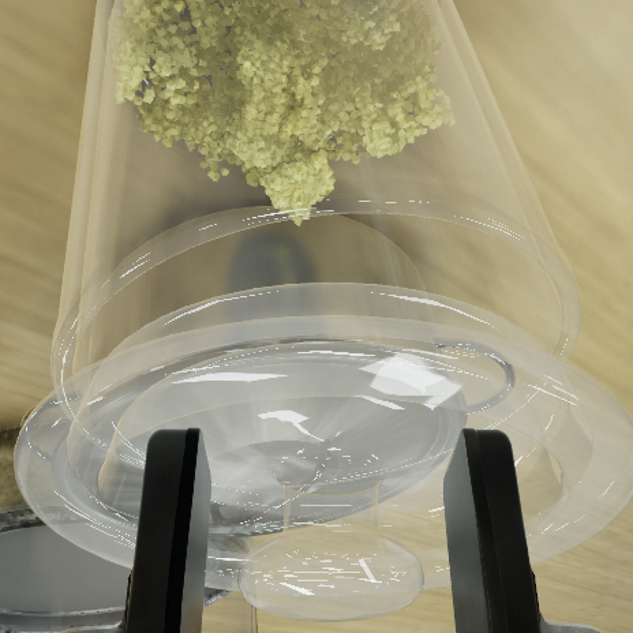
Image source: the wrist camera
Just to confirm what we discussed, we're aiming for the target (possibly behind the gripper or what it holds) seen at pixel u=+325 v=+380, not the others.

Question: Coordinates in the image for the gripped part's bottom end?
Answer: x=330, y=415

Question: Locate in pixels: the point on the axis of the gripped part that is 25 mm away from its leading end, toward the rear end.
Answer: x=331, y=573

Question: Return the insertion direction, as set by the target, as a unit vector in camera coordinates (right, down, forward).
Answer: [-0.14, -0.79, 0.60]

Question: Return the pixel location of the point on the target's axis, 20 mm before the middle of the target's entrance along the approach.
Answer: x=342, y=494

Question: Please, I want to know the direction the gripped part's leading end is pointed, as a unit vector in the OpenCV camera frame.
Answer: [-0.01, -0.80, 0.60]

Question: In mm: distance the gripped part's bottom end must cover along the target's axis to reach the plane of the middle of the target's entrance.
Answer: 6.4 mm

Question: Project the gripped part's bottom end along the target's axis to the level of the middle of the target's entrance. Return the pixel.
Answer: x=325, y=381

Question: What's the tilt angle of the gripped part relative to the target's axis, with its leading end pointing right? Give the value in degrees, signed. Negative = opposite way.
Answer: 7

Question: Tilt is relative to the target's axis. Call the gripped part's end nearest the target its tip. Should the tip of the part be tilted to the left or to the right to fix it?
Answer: The tip should be tilted to the left.

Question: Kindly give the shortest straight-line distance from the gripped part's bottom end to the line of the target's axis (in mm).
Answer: 0.4 mm
